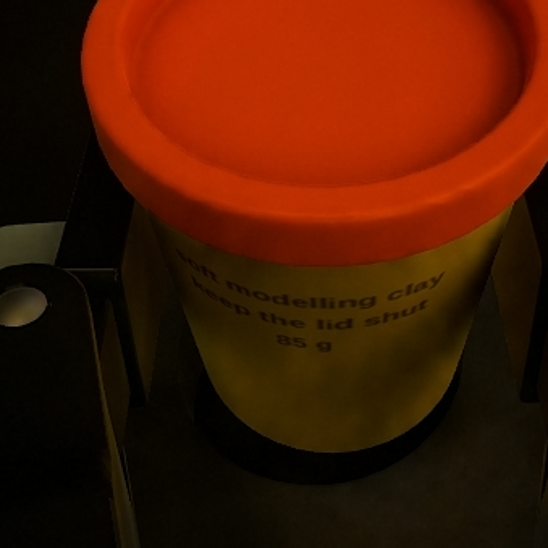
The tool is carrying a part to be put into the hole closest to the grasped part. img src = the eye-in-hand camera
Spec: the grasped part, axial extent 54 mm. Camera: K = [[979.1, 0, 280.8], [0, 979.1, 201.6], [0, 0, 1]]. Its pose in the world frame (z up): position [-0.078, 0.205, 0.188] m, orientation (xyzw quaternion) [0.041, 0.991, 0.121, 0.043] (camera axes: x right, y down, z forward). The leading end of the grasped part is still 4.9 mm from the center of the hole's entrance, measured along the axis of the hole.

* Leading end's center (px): [329, 331]
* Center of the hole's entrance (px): [317, 346]
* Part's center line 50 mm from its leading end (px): [325, 57]
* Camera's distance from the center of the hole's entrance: 14.5 cm
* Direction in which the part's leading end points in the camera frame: [0.05, 0.66, 0.75]
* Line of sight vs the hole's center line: 34°
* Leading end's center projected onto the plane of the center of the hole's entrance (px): [332, 350]

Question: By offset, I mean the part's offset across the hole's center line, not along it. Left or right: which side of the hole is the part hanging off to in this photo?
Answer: right

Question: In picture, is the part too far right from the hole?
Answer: Yes

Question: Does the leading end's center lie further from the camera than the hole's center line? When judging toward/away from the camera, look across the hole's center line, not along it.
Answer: No

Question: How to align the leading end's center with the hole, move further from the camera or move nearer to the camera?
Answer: Further

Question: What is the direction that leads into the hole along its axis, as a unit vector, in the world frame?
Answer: [0.00, 0.83, -0.55]

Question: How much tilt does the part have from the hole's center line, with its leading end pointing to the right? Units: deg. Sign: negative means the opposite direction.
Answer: -4

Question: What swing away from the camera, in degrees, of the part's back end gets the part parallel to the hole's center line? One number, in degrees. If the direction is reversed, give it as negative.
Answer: 1

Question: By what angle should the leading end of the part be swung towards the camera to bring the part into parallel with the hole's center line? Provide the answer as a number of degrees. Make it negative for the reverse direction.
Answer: 1

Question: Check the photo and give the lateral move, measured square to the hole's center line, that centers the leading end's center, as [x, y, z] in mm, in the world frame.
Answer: [2.1, -0.5, -0.7]

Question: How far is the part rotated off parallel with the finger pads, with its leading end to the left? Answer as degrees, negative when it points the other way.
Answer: 0
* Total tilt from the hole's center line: 4°
